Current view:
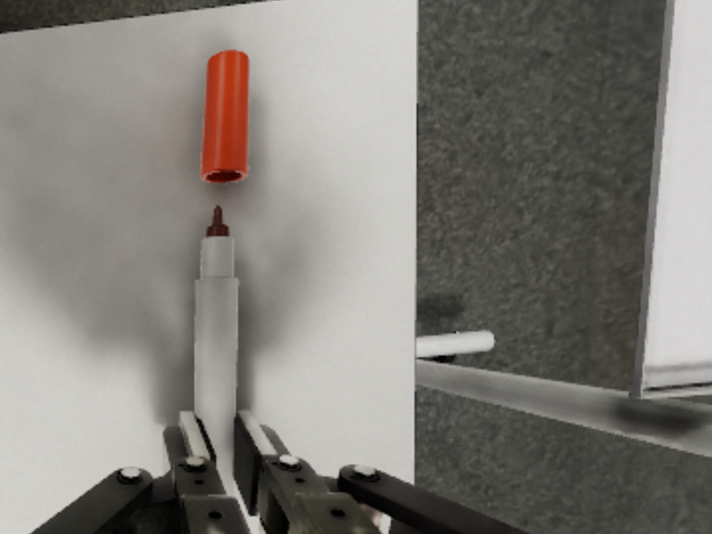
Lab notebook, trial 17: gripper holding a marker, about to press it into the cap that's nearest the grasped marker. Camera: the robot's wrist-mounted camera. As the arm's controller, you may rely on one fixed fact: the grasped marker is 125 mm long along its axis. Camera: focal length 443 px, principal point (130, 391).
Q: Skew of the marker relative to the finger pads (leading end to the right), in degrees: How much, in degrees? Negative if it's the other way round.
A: 0
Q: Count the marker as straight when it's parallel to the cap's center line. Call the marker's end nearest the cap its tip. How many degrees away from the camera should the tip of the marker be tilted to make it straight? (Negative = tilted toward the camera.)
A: -3°
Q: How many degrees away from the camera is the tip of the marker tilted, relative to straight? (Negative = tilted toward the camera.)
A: 3°
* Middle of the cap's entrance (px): (223, 176)
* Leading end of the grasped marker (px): (217, 203)
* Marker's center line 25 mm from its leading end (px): (216, 276)
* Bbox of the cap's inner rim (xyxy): [206, 171, 241, 181]
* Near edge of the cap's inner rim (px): (223, 171)
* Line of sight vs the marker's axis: 75°
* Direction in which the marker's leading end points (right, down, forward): [-0.01, -0.99, -0.12]
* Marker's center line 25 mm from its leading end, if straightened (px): (215, 276)
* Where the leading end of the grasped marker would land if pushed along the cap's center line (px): (218, 177)
